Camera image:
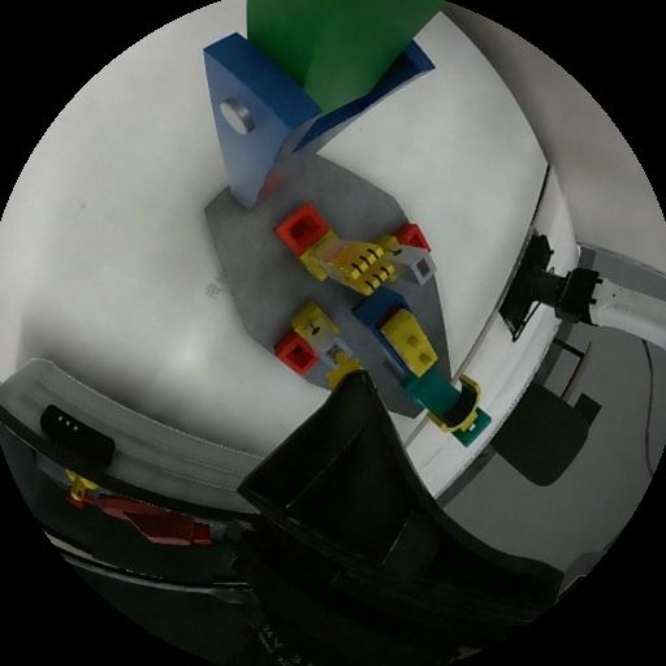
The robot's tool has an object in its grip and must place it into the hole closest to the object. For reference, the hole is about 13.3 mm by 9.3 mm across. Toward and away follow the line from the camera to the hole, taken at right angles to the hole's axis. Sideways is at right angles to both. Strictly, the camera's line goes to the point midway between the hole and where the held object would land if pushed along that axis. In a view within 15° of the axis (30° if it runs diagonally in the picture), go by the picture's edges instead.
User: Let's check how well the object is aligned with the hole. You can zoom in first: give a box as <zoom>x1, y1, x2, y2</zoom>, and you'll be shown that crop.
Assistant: <zoom>240, 280, 380, 420</zoom>
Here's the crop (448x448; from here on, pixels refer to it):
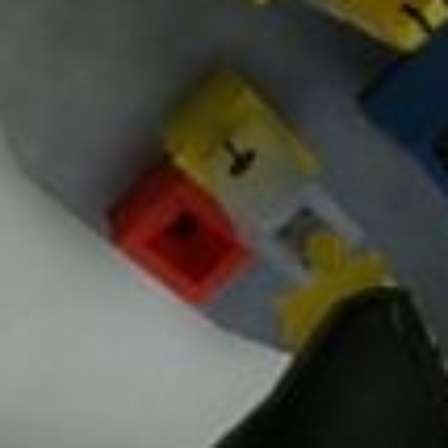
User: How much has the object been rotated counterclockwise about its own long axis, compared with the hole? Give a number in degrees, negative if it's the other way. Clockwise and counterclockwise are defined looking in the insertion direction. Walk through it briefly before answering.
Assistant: Across its leading end, its midline runs from (317, 256) to (340, 245)
Matched to the hole, that would run from (319, 258) to (339, 243)
So it's rolled about 11° clockwise
So: -11
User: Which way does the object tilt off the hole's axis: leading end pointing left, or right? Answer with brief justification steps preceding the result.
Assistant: Leading end at (329, 250)
10 mm back along its center line: (339, 280)
If it were straight, that would be at (348, 274)
The difference has a component of 10.7 px left
At about 4.98 px/mm, that's 10.7 / 4.98 = 2.1 mm
Its rear end leans asin(2.1 / 10) = 12° that way, so its leading end points right
So: right
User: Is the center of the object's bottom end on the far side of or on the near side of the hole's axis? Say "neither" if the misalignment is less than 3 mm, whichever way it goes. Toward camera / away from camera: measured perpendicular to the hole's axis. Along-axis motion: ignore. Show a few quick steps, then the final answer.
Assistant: Leading end at (329, 250), hole at (308, 239)
Gap along the axis ≈ 14.4 mm
Pushed straight in, it lands at (304, 220)
Its miss has a component of 17.1 px to the near side
Scale that way ≈ 3.54 px/mm
Offset = 17.1 / 3.54 = 4.8 mm
So: near side
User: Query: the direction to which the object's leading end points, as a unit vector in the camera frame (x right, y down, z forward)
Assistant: [-0.17, -0.51, 0.84]
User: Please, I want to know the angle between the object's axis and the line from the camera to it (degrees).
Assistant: 39
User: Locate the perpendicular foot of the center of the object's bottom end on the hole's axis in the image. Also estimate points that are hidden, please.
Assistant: (333, 270)
